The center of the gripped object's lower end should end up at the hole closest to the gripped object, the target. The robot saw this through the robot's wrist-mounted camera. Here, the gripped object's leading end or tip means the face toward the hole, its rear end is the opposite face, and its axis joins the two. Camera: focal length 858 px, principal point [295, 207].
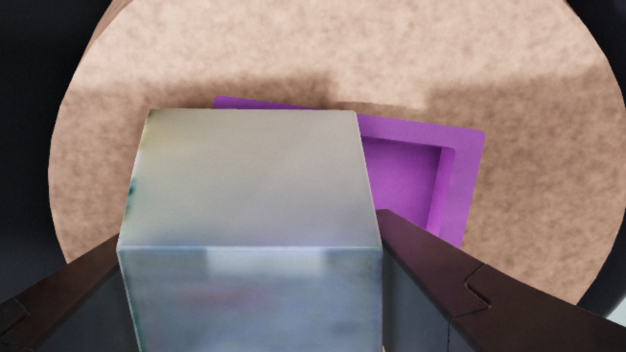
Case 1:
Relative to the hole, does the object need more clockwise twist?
Yes.
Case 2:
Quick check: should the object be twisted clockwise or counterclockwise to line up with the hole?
clockwise
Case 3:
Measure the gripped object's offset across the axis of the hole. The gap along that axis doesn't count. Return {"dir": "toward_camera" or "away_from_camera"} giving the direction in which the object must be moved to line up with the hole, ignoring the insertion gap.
{"dir": "away_from_camera"}
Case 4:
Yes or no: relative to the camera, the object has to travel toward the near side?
No
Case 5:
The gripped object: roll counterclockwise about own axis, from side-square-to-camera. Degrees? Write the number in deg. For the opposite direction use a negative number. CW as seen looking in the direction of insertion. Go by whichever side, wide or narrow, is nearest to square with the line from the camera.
3
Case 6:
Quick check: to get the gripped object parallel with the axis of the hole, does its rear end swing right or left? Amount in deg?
1° left
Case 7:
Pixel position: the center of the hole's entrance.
[339, 214]
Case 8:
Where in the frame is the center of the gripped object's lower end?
[259, 185]
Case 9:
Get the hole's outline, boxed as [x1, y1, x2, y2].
[227, 121, 463, 296]
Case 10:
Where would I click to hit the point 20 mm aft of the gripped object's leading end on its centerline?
[258, 247]
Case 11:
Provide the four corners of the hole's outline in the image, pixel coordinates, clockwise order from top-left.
[241, 121], [463, 141], [425, 296], [227, 281]
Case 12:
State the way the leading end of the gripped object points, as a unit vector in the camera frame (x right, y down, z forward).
[-0.03, -0.55, 0.83]
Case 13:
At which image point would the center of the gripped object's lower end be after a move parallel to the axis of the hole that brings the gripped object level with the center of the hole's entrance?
[259, 174]
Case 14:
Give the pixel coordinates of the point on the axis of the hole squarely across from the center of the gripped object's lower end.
[341, 225]
